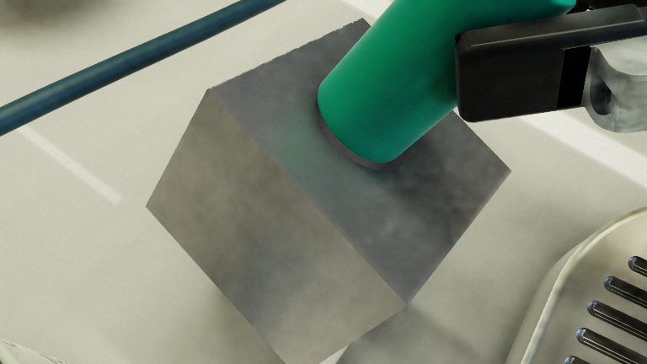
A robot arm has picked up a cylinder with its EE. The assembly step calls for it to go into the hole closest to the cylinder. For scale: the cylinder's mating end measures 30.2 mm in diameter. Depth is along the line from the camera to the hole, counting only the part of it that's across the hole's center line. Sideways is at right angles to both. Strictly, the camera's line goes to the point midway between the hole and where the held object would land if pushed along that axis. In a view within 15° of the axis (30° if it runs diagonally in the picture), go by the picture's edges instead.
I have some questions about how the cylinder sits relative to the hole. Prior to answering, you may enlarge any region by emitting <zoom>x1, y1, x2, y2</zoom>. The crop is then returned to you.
<zoom>240, 0, 510, 270</zoom>
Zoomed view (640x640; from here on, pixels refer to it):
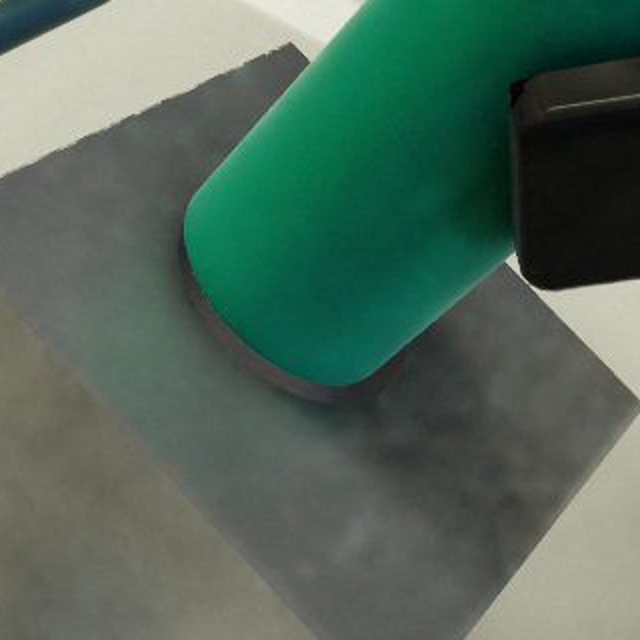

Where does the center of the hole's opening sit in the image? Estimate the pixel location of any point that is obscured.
(296, 291)

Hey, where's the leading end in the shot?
(285, 281)

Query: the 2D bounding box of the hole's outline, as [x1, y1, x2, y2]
[178, 187, 406, 404]

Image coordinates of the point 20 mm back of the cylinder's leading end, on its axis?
(392, 176)

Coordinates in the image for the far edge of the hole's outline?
(346, 233)

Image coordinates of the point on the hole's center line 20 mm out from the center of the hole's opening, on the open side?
(391, 183)

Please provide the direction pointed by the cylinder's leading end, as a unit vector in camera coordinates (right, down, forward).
[-0.55, 0.51, 0.67]

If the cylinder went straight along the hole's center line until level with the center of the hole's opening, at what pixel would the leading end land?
(280, 288)

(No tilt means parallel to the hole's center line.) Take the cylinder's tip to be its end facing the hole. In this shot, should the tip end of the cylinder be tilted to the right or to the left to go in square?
It should be tilted to the right.

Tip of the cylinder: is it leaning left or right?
Left.

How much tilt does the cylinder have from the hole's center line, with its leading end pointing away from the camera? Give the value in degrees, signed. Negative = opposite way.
-2

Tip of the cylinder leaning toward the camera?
Yes

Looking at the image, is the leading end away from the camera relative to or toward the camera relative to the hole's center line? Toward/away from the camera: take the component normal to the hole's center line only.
Toward

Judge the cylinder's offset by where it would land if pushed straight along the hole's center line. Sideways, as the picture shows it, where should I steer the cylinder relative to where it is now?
Further right

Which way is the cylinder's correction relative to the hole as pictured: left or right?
Right
